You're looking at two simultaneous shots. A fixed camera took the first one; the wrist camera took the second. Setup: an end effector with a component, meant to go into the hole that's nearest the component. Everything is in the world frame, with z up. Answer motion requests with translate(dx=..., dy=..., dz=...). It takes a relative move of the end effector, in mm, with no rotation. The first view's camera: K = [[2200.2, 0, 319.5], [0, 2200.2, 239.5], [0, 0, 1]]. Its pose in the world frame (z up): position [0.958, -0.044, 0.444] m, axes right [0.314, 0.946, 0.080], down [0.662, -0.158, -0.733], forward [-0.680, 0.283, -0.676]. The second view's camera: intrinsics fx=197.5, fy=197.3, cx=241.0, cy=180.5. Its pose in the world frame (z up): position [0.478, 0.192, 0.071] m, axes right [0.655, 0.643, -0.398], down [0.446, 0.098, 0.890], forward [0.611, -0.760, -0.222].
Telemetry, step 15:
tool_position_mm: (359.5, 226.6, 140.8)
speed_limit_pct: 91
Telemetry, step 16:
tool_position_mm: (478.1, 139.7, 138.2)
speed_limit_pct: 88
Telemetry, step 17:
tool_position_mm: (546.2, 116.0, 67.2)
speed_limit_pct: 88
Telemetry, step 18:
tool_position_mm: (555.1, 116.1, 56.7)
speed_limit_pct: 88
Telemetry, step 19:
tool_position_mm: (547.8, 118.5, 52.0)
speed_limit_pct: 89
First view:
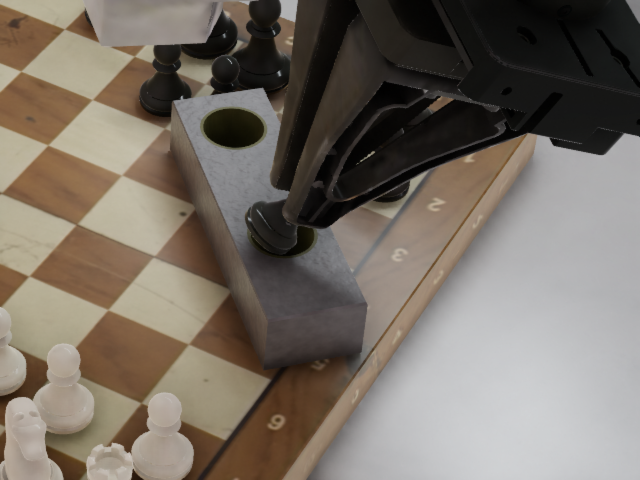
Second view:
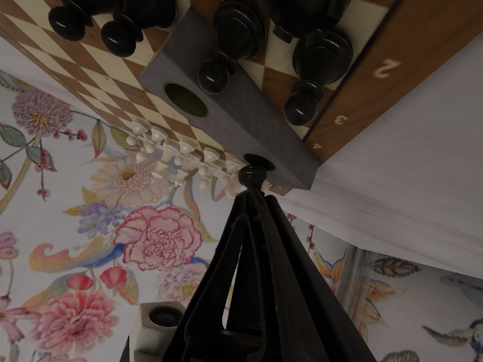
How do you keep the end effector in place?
translate(dx=0.0, dy=0.0, dz=0.0)

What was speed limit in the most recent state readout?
89%

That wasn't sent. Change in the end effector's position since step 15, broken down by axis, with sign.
(188.3, -108.1, -88.8)
